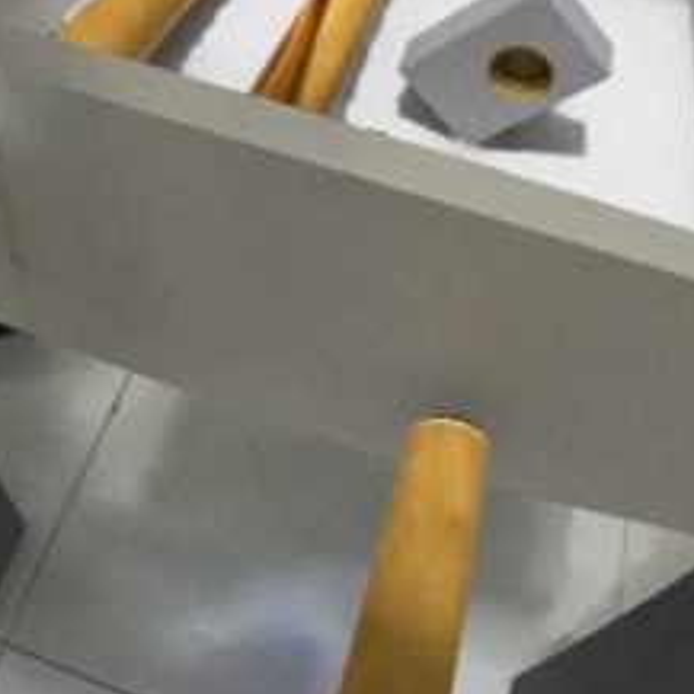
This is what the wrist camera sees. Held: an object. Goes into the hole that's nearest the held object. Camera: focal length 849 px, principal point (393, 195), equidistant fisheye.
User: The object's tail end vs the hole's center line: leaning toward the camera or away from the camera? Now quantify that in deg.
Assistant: toward, 6°
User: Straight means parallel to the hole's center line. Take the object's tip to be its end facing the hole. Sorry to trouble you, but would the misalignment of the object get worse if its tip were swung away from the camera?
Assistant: Yes
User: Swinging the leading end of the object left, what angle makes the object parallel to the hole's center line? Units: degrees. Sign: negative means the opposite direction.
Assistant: -1
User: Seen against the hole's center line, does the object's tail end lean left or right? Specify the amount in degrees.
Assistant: right, 1°
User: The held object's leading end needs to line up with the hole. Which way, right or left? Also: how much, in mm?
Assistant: 0 mm
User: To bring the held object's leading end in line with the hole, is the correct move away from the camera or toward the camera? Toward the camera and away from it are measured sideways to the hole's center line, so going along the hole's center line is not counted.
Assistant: toward
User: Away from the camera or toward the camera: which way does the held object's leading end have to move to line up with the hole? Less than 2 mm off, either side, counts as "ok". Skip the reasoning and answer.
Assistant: toward
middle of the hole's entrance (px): (520, 74)
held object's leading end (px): (450, 427)
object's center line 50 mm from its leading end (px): (419, 585)
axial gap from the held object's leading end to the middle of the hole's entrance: 149 mm
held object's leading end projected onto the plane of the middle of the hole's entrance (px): (515, 99)
